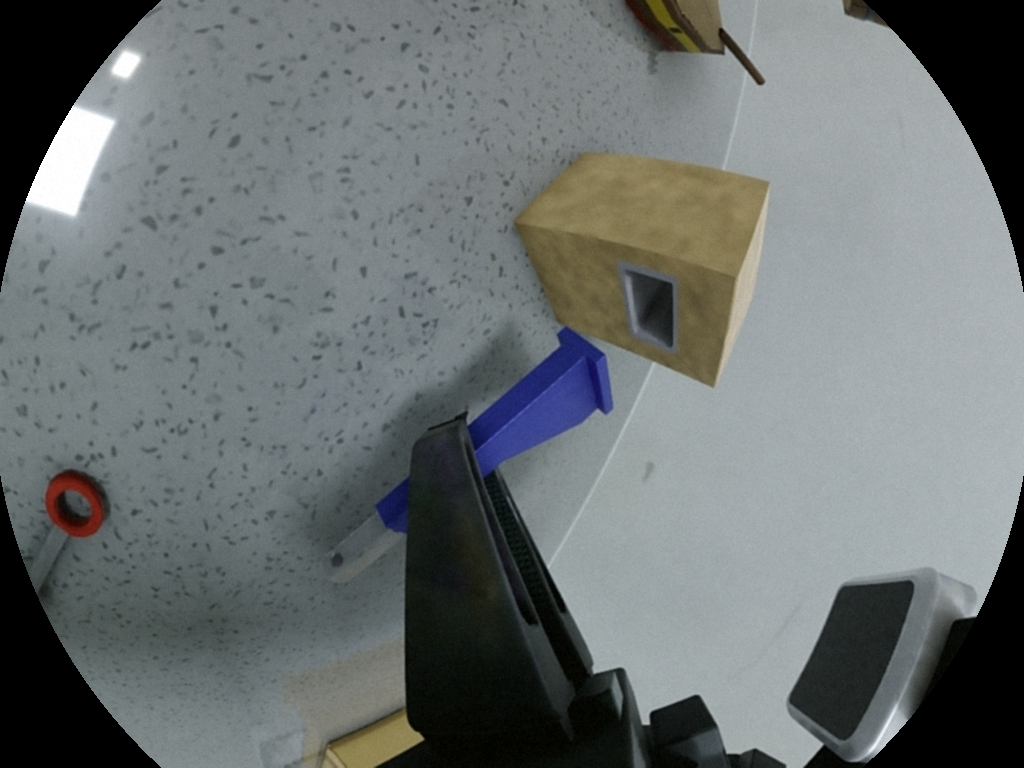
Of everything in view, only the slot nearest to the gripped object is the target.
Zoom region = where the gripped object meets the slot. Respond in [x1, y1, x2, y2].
[90, 50, 720, 680]
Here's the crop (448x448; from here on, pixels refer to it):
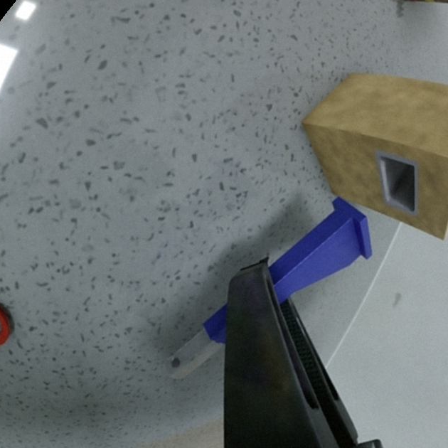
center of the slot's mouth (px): (398, 185)
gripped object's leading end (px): (357, 228)
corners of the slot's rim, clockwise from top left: (378, 155), (414, 166), (414, 212), (386, 201)
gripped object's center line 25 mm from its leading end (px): (315, 266)
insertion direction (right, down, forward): [0.58, -0.78, 0.21]
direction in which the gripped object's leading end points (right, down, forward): [0.75, -0.65, 0.12]
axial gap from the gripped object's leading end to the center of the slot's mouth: 28.5 mm
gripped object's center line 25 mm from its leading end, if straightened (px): (325, 275)
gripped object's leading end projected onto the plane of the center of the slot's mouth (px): (387, 182)

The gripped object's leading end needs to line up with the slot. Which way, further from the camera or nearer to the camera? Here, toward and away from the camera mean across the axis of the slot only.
nearer

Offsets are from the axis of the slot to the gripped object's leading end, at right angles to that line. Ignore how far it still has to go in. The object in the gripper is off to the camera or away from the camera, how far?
Away from the camera, 3.0 mm.

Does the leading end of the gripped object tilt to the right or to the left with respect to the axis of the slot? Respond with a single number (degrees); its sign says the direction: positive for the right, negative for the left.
13

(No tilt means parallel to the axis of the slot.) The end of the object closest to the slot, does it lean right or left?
It leans right.

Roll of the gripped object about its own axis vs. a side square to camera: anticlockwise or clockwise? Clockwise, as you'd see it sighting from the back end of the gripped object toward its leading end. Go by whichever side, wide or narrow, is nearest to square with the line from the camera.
anticlockwise

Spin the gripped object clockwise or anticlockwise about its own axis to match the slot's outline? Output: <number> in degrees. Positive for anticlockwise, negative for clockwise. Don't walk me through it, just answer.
1

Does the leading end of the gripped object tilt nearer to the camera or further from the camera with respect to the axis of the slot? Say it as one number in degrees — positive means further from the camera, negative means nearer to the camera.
-2

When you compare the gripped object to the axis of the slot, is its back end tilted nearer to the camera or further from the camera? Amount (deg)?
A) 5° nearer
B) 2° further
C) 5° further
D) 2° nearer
B
